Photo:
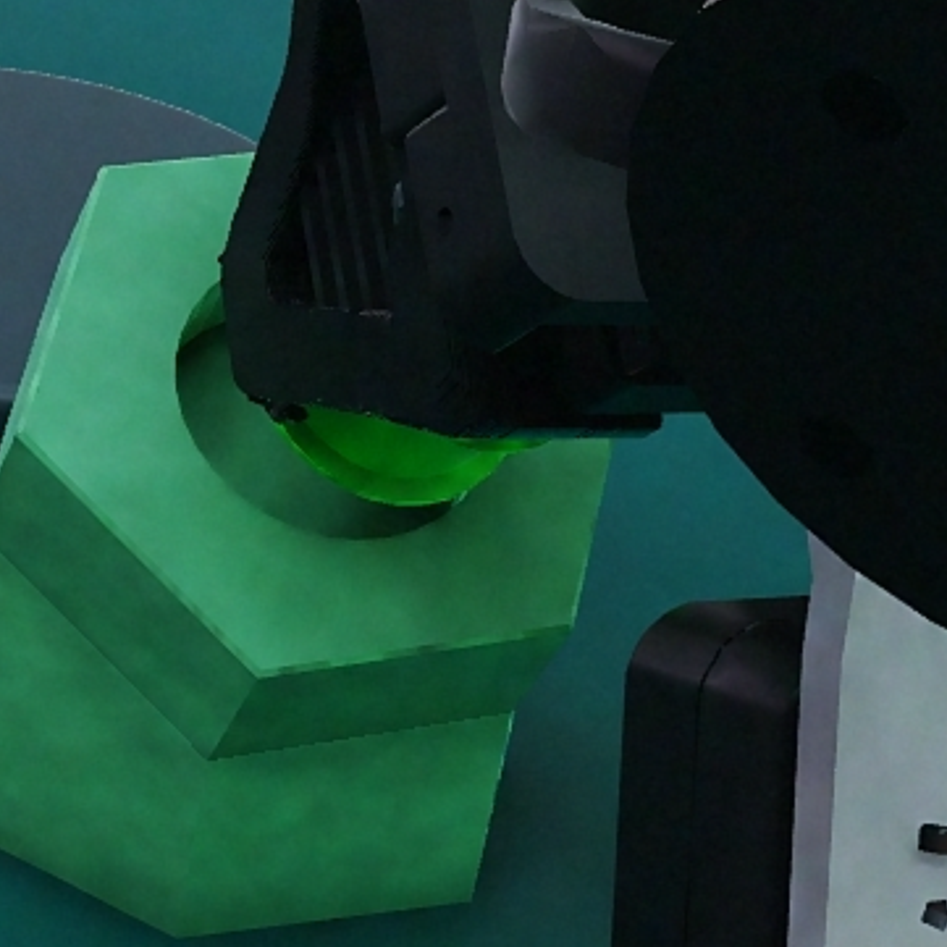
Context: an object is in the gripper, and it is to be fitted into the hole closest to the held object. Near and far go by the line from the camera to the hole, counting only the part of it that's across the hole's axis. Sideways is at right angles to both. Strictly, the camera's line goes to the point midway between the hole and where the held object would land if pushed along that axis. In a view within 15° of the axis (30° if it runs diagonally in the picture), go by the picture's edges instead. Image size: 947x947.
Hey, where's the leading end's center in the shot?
x=377, y=357
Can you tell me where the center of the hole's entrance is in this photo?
x=335, y=393
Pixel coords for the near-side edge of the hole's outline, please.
x=265, y=514
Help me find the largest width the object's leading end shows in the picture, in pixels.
318 px
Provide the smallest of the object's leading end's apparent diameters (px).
254 px
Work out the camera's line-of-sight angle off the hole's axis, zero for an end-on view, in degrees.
35 degrees
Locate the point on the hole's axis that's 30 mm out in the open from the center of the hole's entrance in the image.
x=418, y=248
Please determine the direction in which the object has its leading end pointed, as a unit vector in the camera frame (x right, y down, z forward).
[-0.51, 0.33, 0.80]
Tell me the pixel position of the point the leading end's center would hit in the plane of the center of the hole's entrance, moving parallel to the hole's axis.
x=357, y=390
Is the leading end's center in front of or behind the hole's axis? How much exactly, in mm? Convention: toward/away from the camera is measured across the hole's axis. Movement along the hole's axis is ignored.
Behind, 1.8 mm
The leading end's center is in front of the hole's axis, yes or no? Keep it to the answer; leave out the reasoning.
No
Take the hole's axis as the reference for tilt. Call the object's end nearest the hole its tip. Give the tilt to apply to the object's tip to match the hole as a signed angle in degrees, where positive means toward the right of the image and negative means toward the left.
+15°
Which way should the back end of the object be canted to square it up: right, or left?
It should be canted left.
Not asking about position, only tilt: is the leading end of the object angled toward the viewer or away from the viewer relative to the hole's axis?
Away
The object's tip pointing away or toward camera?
away
